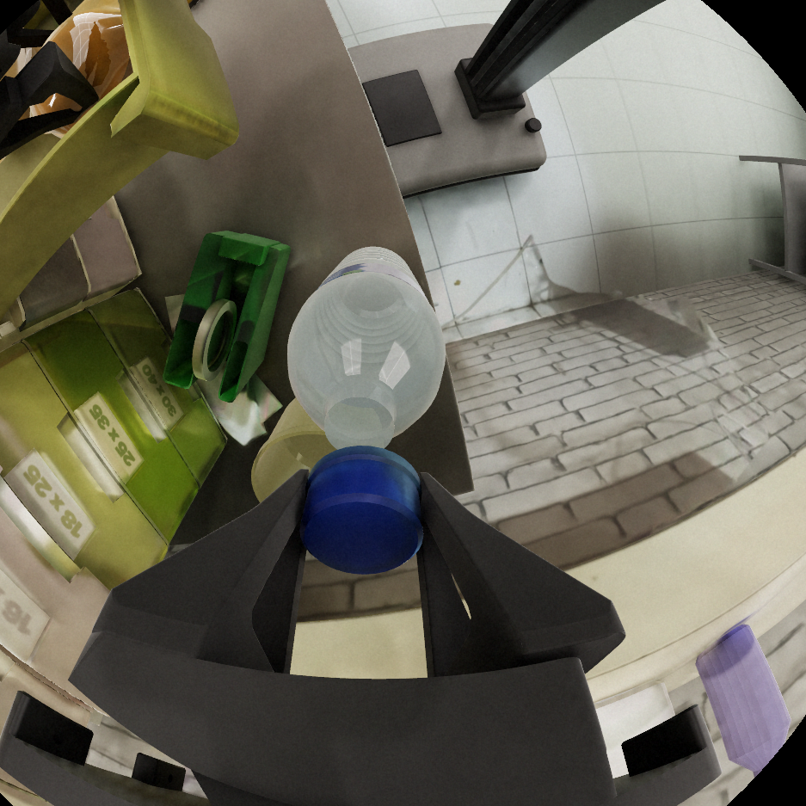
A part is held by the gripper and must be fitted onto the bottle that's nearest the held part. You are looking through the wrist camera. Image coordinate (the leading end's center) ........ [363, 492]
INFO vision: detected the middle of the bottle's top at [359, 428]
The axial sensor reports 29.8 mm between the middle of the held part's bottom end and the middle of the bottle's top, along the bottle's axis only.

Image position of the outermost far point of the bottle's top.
[357, 456]
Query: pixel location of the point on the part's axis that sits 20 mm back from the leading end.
[360, 542]
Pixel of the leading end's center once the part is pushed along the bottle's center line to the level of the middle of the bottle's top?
[367, 438]
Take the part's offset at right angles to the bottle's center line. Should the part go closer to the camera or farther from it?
Closer
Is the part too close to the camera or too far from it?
Too far
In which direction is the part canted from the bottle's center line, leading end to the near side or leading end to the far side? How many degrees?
Far side, 0.3°
